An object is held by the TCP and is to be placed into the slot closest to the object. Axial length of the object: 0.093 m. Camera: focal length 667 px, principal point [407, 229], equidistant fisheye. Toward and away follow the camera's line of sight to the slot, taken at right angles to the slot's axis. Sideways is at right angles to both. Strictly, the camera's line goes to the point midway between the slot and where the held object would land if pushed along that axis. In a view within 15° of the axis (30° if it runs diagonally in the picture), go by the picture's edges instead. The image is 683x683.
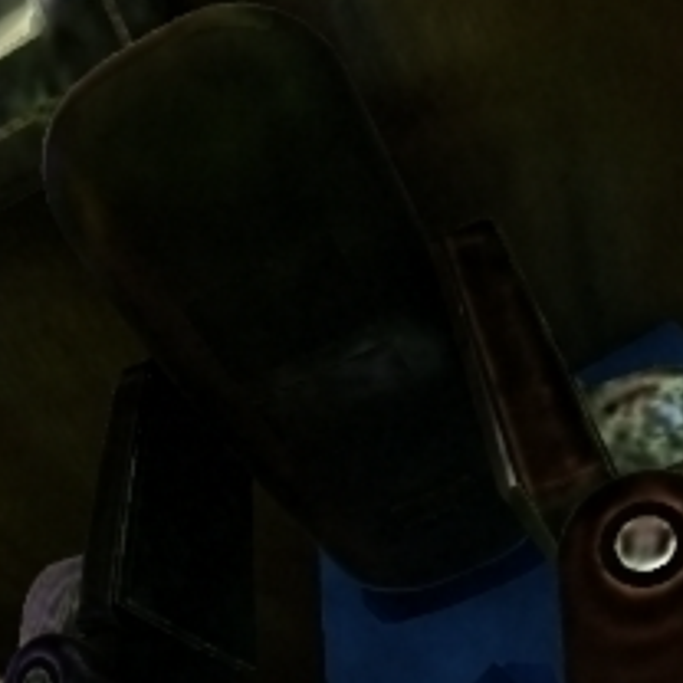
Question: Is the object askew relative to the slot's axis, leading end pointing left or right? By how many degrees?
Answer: 1° left
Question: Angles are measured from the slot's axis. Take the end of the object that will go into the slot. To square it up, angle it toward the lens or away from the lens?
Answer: Toward the lens
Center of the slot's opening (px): [464, 557]
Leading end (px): [462, 554]
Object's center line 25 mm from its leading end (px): [404, 473]
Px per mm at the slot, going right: 5.8
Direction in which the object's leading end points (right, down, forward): [0.40, 0.79, 0.46]
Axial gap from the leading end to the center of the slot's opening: 0.001 m
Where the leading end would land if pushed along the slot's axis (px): [464, 557]
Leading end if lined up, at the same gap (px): [462, 554]
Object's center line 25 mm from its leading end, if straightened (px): [395, 465]
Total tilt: 6°
